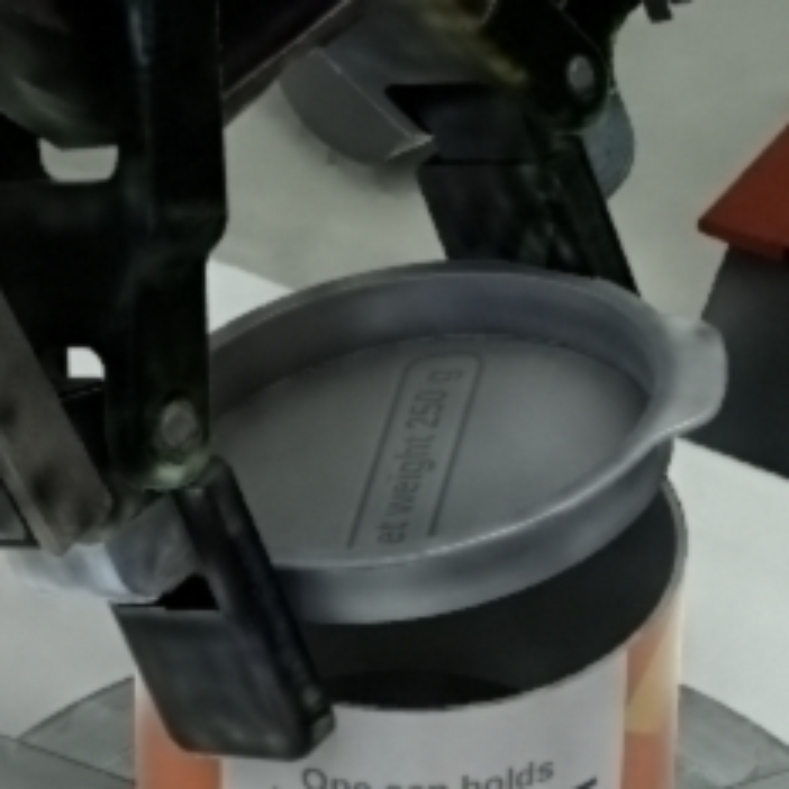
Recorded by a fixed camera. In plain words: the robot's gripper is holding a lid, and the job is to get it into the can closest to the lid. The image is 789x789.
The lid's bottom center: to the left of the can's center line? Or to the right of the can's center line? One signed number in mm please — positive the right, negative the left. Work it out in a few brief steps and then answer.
Bottom at (415, 475), can at (411, 534)
Gap along the axis ≈ 8.1 mm
Pushed straight in, it lands at (414, 529)
Its miss has a component of 3.2 px to the right
Scale that way ≈ 8.6 px/mm
Offset = 3.2 / 8.6 = 0.4 mm
Answer: +0.4
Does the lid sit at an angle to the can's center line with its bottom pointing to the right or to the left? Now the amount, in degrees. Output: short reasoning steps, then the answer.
Bottom at (415, 475)
10 mm back along its center line: (400, 402)
If it were straight, that would be at (416, 407)
The difference has a component of 16.7 px to the left
At about 8.74 px/mm, that's 16.7 / 8.74 = 1.9 mm
Its tail end leans asin(1.9 / 10) = 11° that way, so its bottom points to the right
Answer: Right, 11 degrees
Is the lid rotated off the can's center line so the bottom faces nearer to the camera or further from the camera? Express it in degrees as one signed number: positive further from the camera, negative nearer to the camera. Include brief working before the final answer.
If it were straight, the lid would be seen about 52° from end-on
It's seen about 59° from end-on
Its tail end leans 59 - 52 = 7° further from the camera, so its bottom points nearer to the camera
Answer: -7
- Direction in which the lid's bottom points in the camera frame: [0.13, 0.85, 0.52]
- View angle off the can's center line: 51 degrees
